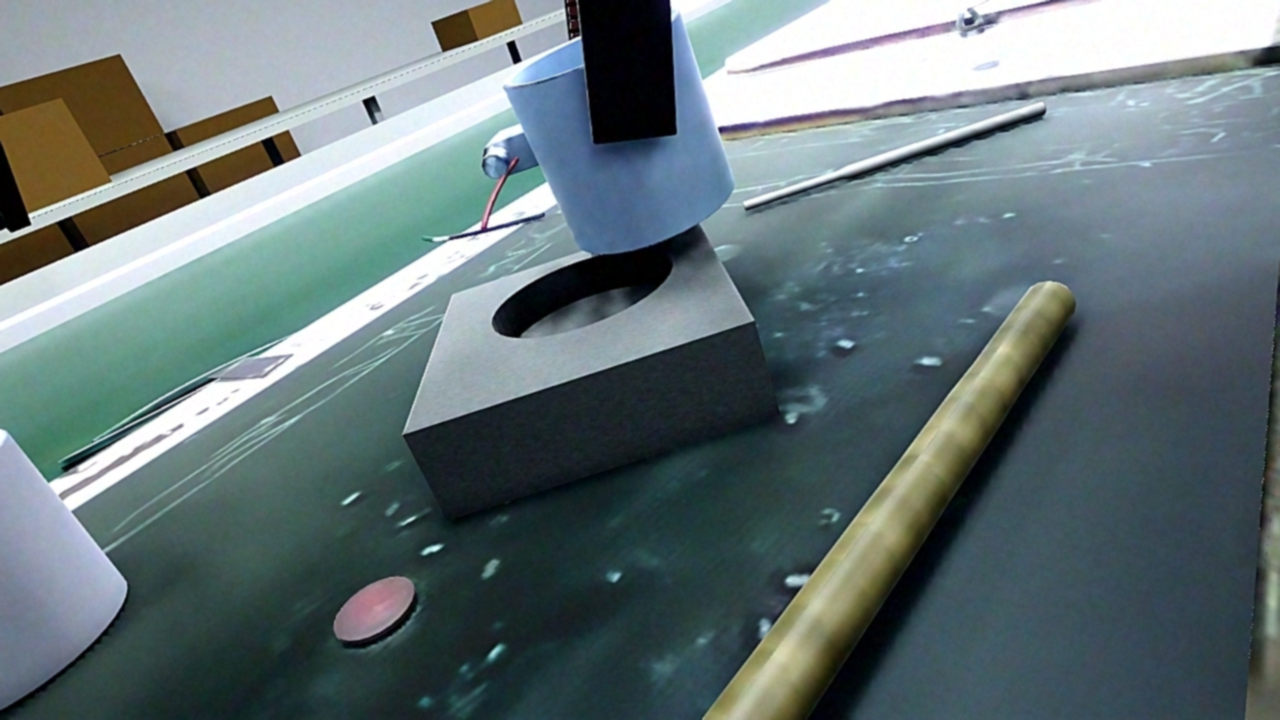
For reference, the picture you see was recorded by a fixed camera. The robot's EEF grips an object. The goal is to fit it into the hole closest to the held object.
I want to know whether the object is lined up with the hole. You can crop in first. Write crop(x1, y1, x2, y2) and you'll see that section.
crop(390, 0, 990, 600)
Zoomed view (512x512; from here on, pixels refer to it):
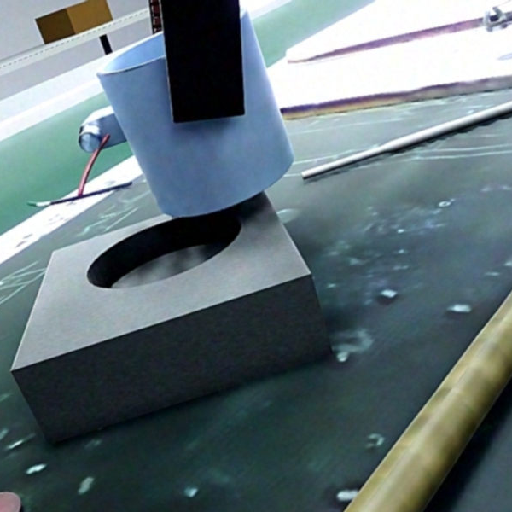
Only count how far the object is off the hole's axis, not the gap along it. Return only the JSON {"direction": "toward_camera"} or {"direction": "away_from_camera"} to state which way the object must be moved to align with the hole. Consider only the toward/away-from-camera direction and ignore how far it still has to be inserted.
{"direction": "toward_camera"}
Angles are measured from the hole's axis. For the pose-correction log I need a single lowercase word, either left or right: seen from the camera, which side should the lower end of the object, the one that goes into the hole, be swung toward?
left
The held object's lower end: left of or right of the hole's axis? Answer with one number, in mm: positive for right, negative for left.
30.5
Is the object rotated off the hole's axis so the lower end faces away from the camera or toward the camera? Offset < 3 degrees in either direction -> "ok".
away
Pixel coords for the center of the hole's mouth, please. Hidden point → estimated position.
(163, 247)
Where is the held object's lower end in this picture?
(225, 179)
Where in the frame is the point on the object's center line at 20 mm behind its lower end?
(206, 132)
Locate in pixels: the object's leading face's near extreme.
(238, 204)
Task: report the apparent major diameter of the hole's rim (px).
163 px
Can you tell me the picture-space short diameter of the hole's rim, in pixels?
54 px
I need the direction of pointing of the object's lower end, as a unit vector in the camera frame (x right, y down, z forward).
[0.36, 0.80, 0.49]
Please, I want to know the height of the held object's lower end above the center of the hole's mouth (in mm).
11.7 mm
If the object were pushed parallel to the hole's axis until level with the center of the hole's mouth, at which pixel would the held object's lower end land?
(233, 207)
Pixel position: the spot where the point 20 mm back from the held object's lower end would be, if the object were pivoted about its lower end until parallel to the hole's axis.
(209, 130)
